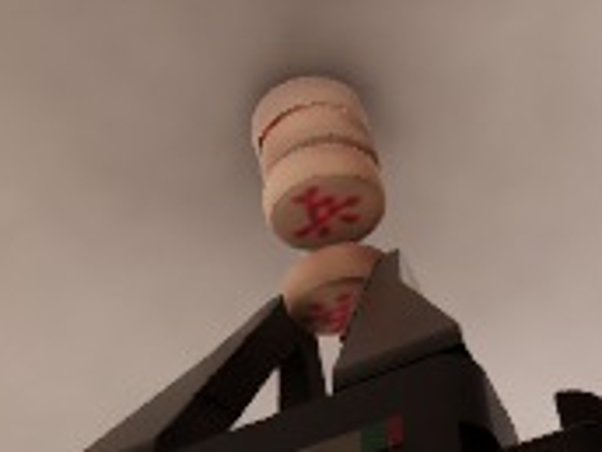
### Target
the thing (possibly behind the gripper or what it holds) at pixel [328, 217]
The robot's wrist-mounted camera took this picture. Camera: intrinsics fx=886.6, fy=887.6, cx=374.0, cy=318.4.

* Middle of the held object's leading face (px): [338, 272]
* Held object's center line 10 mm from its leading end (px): [345, 309]
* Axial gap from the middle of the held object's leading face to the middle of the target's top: 2.3 mm
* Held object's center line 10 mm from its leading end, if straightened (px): [345, 307]
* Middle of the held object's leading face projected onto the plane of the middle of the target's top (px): [336, 265]
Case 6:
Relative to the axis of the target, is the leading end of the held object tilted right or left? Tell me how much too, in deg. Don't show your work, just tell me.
0 deg
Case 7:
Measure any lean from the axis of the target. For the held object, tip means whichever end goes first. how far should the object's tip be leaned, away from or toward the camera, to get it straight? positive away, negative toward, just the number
+5°
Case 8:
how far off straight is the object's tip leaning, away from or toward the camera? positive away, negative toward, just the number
-5°
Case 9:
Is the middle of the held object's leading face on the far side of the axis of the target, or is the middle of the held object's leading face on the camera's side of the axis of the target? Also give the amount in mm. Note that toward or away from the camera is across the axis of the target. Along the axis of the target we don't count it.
17.1 mm to the far side
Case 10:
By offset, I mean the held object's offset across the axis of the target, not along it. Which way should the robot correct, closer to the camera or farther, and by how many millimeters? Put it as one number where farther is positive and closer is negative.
-17.1 mm
